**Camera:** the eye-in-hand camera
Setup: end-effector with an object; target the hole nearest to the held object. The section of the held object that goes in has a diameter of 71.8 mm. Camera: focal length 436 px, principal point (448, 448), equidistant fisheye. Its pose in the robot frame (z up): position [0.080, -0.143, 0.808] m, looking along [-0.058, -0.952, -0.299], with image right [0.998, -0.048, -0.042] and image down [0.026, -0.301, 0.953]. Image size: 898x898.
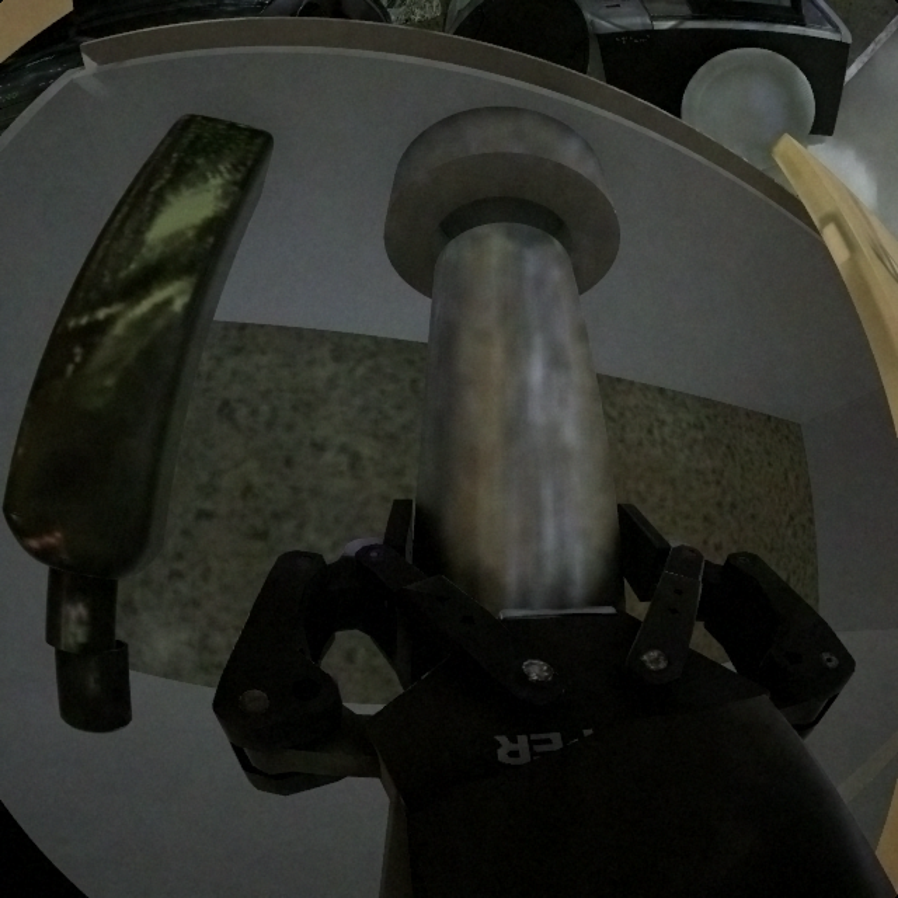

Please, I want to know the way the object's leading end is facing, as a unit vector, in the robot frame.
[-0.03, -0.08, -1.00]

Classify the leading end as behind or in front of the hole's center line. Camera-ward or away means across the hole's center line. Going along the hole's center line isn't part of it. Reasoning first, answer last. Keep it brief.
Leading end at (503, 274), hole at (502, 249)
Gap along the axis ≈ 14.8 mm
Pushed straight in, it lands at (502, 253)
Its miss has a component of 4.7 px away from the viewer
Scale that way ≈ 1.26 px/mm
Offset = 4.7 / 1.26 = 3.7 mm
Final answer: Behind

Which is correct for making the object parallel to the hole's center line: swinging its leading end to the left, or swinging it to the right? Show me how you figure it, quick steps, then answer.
Leading end at (503, 274)
50 mm back along its center line: (508, 352)
If it were straight, that would be at (505, 357)
The difference has a component of 3.7 px to the right
At about 2.2 px/mm, that's 3.7 / 2.2 = 1.7 mm
Its back end leans asin(1.7 / 50) = 2° that way, so its leading end points to the left
Final answer: Right

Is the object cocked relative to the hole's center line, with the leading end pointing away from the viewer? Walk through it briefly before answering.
If it were straight, the object would be seen about 50° from end-on
It's seen about 45° from end-on
Its back end leans 50 - 45 = 5° toward the viewer, so its leading end points away from the viewer
Final answer: Yes

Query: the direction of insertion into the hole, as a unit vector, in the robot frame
[0.00, 0.00, -1.00]

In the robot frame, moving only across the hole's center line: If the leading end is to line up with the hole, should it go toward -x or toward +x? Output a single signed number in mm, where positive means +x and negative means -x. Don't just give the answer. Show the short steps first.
Move to the right ≈ 0.1 mm, along [1.00, 0.08, 0.00]
Move away from the viewer ≈ -3.7 mm, along [0.08, -1.00, 0.00]
x: 0.1 × 1.0 + -3.7 × 0.08 = -0.2 mm
Final answer: -0.2

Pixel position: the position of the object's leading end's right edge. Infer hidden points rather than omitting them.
(571, 273)

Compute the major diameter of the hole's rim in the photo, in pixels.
141

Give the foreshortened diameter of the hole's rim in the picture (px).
94

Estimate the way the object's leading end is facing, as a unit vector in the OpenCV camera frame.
[0.02, -0.92, 0.38]

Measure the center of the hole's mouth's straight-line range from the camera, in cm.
23.7 cm

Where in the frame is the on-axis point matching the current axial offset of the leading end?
(503, 269)
